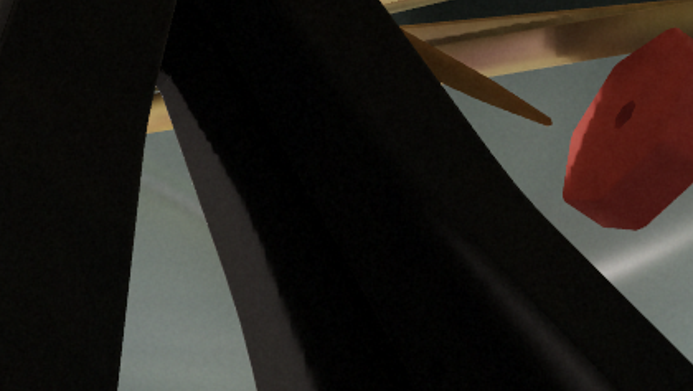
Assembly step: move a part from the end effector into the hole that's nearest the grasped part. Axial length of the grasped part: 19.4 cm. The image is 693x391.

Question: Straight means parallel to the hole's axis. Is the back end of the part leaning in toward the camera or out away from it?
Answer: toward
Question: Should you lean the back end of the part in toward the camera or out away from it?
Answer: away
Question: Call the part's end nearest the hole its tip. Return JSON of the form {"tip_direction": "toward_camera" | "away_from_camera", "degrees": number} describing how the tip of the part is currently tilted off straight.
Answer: {"tip_direction": "away_from_camera", "degrees": 6}
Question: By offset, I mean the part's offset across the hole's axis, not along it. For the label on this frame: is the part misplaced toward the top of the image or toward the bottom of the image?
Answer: Bottom
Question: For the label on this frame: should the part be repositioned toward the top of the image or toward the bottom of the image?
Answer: Top
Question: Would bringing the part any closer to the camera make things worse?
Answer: No
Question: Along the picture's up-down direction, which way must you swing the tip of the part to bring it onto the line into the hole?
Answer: Downward
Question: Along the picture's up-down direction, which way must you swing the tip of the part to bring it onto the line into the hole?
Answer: Downward
